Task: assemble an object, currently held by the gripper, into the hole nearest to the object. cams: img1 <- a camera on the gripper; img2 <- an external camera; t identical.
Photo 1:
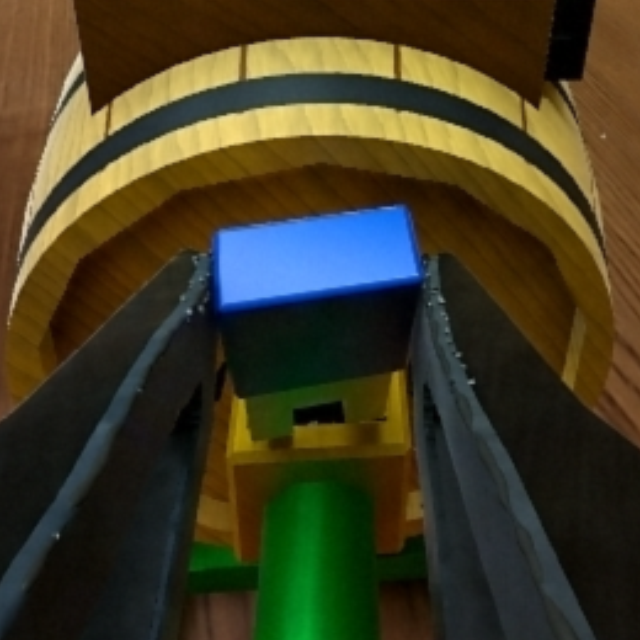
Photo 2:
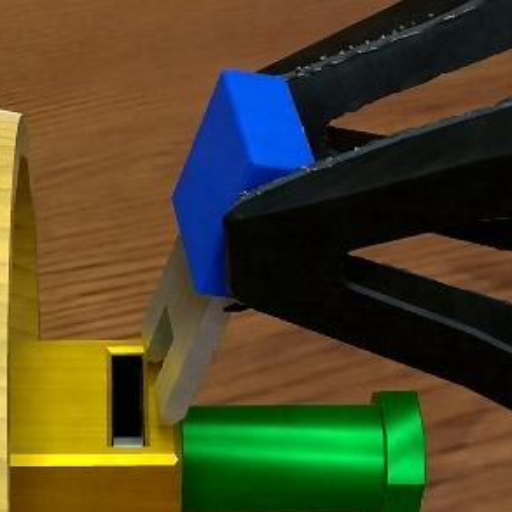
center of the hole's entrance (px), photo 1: x=320, y=406
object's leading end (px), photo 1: x=318, y=422
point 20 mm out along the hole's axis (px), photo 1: x=319, y=316
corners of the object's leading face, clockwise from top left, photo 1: x=254, y=423, x=378, y=401, x=381, y=421, x=255, y=445
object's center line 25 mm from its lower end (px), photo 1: x=318, y=353
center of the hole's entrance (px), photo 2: x=127, y=395
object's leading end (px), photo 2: x=156, y=384
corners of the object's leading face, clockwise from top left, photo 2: x=138, y=340, x=156, y=343, x=175, y=429, x=156, y=427
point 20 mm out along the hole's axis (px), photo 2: x=127, y=296
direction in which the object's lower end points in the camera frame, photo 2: [-0.22, 0.71, 0.67]
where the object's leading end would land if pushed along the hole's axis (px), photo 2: x=156, y=395
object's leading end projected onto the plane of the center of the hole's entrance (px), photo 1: x=318, y=433
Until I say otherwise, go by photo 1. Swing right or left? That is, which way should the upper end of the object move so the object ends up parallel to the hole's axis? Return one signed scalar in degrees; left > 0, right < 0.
+0.2
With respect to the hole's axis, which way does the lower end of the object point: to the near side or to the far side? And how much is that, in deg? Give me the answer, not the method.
17.0 degrees to the far side
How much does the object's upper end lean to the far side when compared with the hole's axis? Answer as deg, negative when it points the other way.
-17.0
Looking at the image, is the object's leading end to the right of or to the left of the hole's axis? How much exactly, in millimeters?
0.3 mm left
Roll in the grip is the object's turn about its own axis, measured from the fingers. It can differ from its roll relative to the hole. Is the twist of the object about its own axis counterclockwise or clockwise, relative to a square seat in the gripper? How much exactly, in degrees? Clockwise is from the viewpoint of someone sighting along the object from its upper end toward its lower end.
9.5 degrees counterclockwise
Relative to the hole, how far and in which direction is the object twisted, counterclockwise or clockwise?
It's twisted 7.5° counterclockwise.
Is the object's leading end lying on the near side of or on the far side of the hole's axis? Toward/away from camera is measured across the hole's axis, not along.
near side
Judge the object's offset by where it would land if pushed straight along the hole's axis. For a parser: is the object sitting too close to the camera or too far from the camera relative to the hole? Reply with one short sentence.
It is too close to the camera.
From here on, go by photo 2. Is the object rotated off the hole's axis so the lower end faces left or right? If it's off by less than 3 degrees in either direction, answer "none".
left
